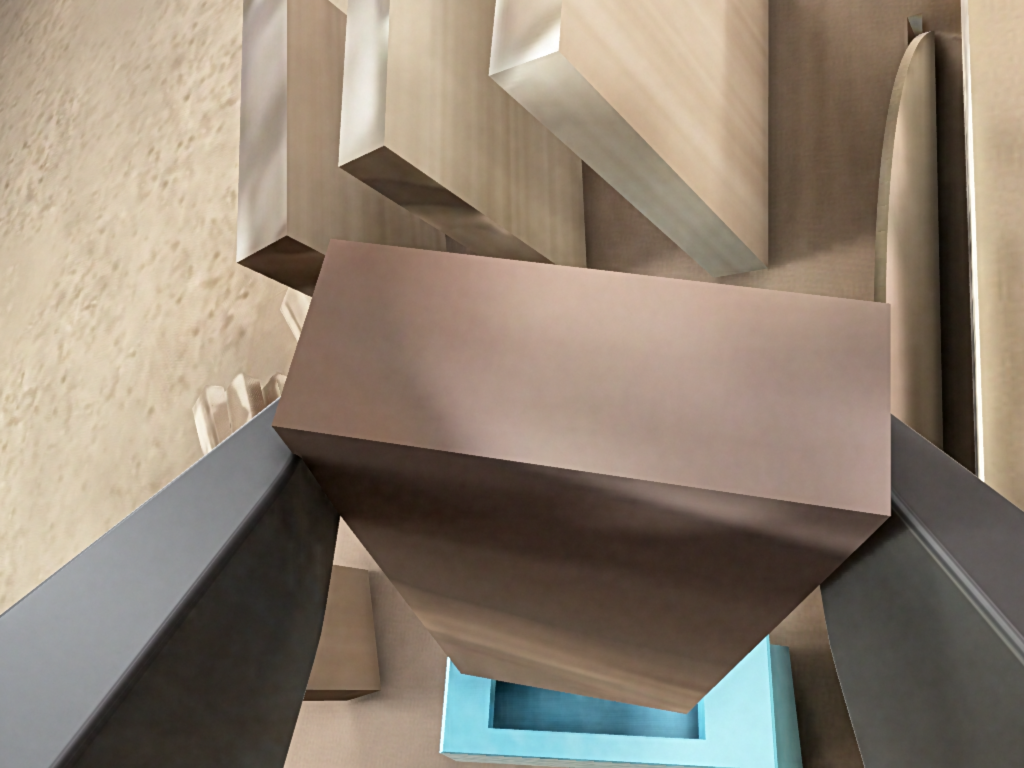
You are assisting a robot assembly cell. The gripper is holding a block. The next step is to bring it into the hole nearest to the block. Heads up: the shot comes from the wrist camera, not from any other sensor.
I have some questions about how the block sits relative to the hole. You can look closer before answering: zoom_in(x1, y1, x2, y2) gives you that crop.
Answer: zoom_in(310, 248, 830, 768)
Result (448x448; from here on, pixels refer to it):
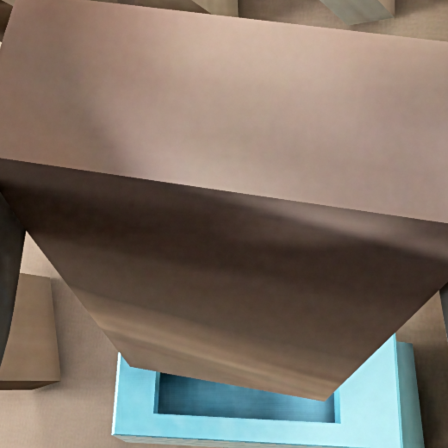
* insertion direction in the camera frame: [0.07, 0.44, 0.90]
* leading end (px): (231, 346)
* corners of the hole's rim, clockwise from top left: (157, 339), (338, 347), (340, 423), (153, 413)

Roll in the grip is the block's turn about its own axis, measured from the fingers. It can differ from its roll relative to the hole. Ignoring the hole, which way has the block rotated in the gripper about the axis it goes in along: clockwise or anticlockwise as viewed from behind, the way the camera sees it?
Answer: clockwise

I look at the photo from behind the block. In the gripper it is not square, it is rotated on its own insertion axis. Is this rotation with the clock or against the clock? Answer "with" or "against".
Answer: with

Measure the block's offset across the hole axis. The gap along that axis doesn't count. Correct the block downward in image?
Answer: Yes

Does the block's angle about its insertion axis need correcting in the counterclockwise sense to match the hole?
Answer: Yes.

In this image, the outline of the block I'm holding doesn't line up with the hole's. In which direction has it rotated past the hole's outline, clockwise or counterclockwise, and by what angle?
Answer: Clockwise, 7.0°.
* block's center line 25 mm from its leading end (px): (231, 323)
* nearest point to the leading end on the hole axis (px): (247, 370)
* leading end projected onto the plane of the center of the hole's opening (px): (231, 357)
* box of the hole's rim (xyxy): [153, 339, 340, 423]
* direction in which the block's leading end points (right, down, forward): [0.06, 0.44, 0.90]

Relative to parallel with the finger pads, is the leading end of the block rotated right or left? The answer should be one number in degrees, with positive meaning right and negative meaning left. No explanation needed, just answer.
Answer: 1.9

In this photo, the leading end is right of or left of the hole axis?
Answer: left

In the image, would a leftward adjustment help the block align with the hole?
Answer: No
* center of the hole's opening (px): (246, 380)
